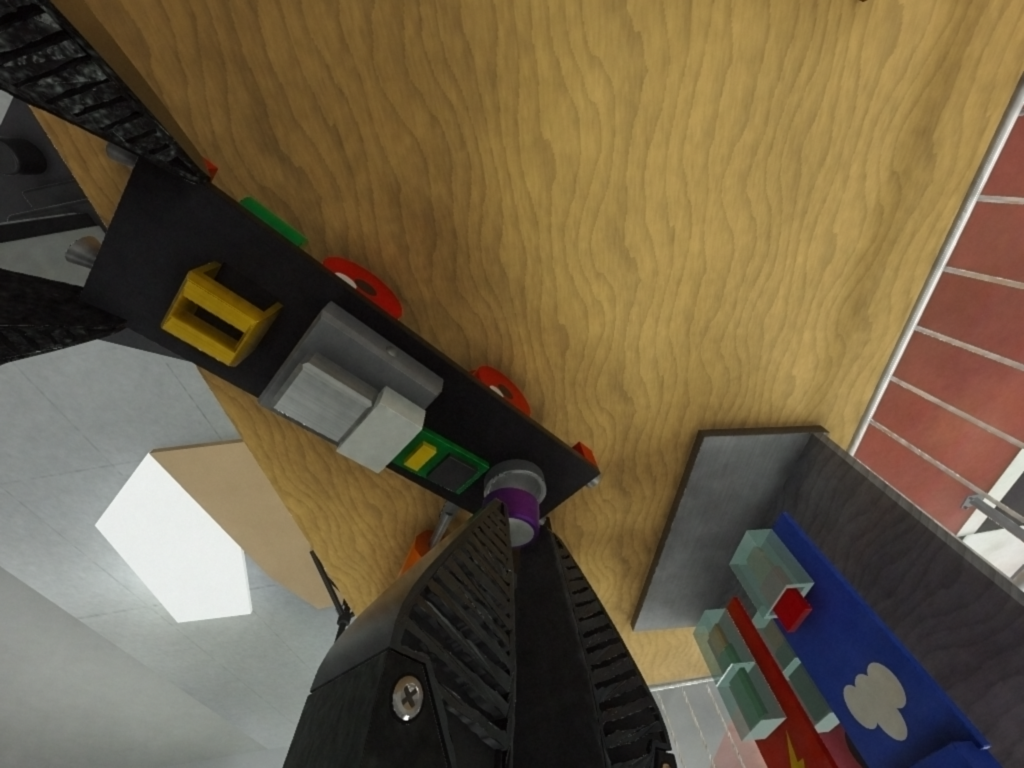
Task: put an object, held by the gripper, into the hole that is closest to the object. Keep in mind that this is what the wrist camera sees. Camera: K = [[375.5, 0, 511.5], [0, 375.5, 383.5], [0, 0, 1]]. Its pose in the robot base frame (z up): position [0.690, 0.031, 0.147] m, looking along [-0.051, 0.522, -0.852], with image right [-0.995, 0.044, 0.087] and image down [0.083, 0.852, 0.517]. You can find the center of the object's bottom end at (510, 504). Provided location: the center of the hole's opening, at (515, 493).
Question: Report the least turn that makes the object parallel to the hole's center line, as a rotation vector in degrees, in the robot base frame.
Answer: [4, -8, 0]
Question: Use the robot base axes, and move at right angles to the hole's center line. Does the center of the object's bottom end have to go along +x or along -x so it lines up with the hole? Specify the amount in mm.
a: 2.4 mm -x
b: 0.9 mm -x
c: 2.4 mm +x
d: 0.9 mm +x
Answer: a
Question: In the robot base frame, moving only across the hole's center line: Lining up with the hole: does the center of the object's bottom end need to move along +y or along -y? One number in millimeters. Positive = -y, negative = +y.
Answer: -11.3
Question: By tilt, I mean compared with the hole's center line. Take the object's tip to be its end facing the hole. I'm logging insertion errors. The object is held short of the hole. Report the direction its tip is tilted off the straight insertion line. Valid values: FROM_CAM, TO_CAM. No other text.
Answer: TO_CAM
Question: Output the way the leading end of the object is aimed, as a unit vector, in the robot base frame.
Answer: [-0.13, -0.07, -0.99]
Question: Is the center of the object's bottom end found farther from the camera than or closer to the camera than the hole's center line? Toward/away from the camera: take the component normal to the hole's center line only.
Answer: closer
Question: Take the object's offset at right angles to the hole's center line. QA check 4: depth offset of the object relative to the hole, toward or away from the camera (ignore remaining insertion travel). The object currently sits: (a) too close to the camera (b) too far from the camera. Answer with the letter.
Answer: a
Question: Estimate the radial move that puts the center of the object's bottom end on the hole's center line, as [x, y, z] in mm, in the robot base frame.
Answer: [-2.4, 11.3, 0.0]
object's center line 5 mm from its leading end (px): (510, 518)
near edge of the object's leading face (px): (508, 486)
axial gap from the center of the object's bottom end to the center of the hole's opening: 14.8 mm
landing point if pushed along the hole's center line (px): (507, 471)
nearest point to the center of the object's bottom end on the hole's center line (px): (519, 526)
